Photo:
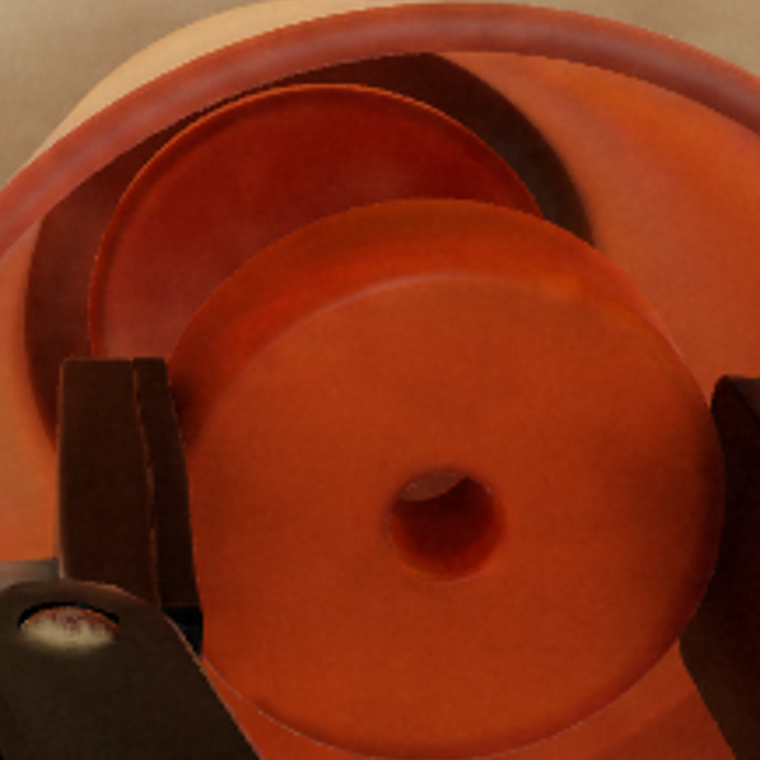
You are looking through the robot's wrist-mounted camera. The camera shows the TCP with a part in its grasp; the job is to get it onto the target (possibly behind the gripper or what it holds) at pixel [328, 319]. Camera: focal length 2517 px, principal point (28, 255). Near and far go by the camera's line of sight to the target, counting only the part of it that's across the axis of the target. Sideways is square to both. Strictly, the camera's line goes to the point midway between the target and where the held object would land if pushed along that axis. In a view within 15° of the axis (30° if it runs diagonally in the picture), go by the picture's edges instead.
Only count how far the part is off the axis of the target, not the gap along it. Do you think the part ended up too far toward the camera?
No

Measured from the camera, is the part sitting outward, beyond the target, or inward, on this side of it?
Outward

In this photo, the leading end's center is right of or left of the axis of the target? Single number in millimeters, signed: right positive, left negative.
3

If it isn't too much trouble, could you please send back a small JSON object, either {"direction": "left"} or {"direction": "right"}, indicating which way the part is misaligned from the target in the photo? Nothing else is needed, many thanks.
{"direction": "right"}

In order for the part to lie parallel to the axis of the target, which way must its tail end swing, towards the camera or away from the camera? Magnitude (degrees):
Towards, 7.8°

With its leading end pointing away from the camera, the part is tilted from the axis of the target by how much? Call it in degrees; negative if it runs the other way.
-7.8
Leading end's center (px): (417, 451)
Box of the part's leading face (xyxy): [145, 195, 689, 689]
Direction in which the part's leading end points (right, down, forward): [-0.02, -0.36, 0.93]
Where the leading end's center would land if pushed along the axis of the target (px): (375, 345)
